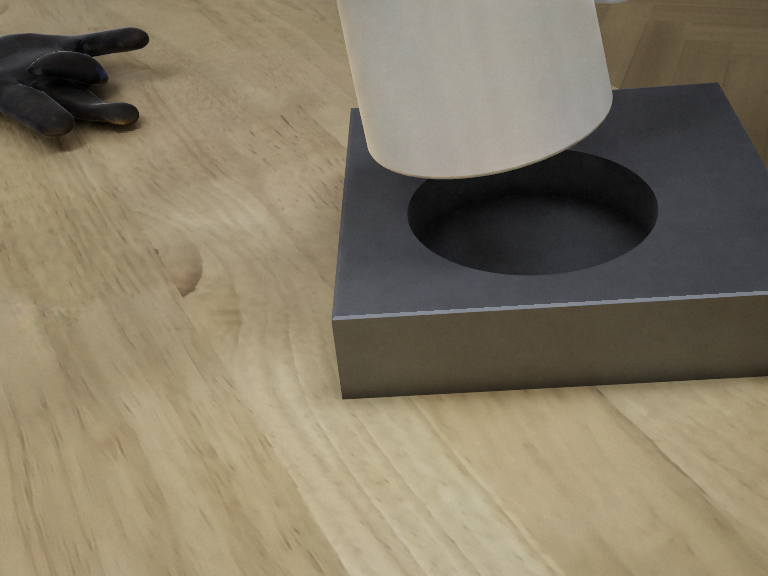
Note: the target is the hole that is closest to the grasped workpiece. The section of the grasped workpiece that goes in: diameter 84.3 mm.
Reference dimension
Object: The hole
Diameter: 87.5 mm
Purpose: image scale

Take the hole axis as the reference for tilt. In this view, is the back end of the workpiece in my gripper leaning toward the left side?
Yes
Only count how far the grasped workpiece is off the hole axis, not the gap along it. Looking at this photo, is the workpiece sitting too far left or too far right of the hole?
It's sitting too far left.
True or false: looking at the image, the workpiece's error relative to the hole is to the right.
False
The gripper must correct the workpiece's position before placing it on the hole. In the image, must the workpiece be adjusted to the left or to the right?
To the right
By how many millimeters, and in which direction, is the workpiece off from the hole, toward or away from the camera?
4 mm away from the camera
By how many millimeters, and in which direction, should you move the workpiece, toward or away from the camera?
4 mm toward the camera
